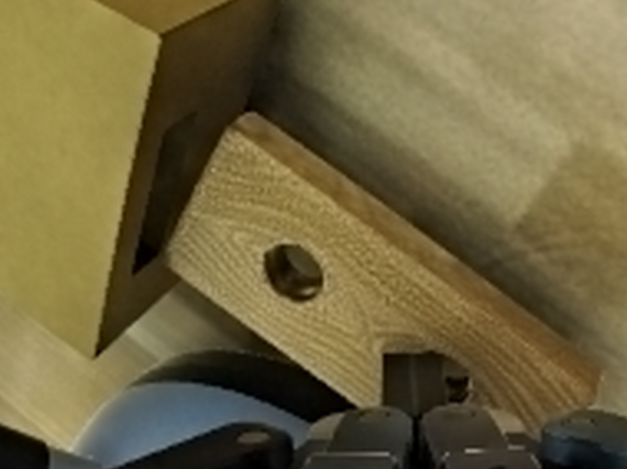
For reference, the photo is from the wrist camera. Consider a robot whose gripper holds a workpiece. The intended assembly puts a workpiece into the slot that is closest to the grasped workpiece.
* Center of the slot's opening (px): (161, 197)
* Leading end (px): (201, 187)
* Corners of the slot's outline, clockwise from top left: (164, 130), (198, 108), (159, 253), (130, 278)
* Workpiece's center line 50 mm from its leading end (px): (395, 328)
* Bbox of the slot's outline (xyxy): [130, 108, 198, 278]
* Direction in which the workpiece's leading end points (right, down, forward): [-0.81, -0.59, -0.05]
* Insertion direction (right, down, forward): [-0.84, -0.53, 0.08]
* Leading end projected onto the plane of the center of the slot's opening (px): (179, 173)

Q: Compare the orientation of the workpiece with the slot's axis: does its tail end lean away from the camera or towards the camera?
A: Away

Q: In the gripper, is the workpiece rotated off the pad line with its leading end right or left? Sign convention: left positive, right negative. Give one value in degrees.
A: 52

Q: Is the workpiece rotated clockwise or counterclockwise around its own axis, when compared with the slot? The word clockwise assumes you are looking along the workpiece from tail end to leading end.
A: Clockwise
